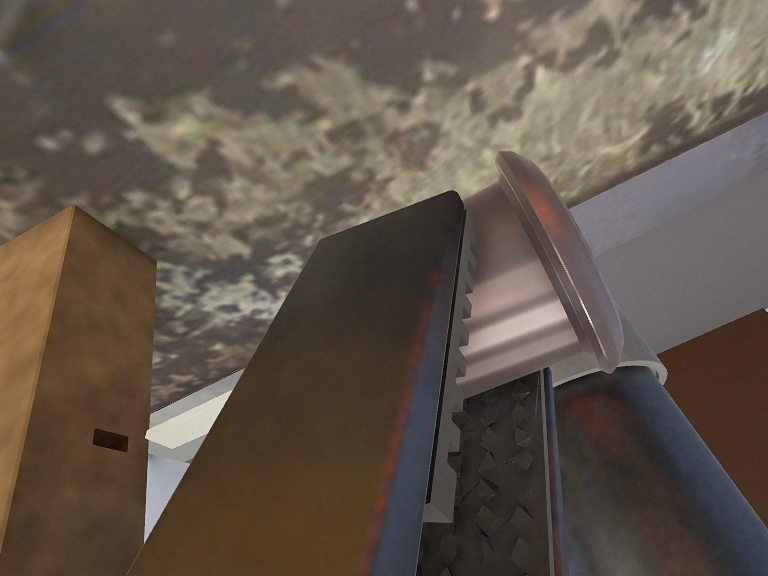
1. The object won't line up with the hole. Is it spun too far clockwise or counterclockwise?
It's spun 10.4° too far clockwise.

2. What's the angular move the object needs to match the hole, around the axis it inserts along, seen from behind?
10.4 degrees counterclockwise

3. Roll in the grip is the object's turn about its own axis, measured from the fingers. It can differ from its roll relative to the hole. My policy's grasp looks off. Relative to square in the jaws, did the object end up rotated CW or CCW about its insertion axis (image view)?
CCW

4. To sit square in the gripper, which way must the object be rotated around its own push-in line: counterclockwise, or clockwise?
It must be rotated clockwise, by 8.8 degrees.

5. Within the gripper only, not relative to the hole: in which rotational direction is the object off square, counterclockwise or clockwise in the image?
Counterclockwise

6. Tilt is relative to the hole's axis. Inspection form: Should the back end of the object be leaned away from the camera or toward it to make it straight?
The back end should be leaned 8.7° away from the camera.

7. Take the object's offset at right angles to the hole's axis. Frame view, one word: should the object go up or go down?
up

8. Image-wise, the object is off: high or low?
Low

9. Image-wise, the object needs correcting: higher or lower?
Higher
